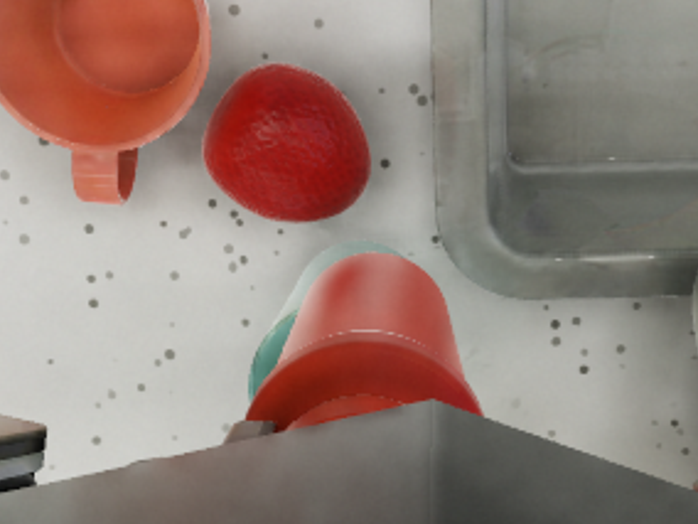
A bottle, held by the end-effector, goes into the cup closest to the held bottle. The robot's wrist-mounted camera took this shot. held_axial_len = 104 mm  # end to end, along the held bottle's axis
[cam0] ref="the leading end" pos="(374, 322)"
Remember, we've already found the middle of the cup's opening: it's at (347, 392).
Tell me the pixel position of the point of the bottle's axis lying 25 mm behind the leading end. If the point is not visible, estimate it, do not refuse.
(371, 360)

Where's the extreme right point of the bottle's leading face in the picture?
(448, 331)

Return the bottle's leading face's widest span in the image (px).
148

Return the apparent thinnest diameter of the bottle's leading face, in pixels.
142

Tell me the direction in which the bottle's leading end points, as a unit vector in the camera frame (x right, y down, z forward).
[-0.01, -0.20, 0.98]

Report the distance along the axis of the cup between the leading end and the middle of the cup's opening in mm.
31.2 mm

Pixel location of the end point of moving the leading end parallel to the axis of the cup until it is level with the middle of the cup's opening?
(379, 276)

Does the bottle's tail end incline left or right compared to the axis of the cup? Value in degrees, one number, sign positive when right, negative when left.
+0.3

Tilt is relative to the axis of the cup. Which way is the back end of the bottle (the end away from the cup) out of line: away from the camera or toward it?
Toward it

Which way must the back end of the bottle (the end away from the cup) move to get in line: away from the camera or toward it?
Away from the camera

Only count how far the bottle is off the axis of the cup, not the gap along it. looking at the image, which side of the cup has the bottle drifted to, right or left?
right

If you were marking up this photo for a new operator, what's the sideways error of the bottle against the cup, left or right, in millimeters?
Right, 4.2 mm

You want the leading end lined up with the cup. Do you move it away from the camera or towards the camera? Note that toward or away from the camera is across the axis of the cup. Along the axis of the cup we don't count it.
Away

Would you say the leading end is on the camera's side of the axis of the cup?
Yes
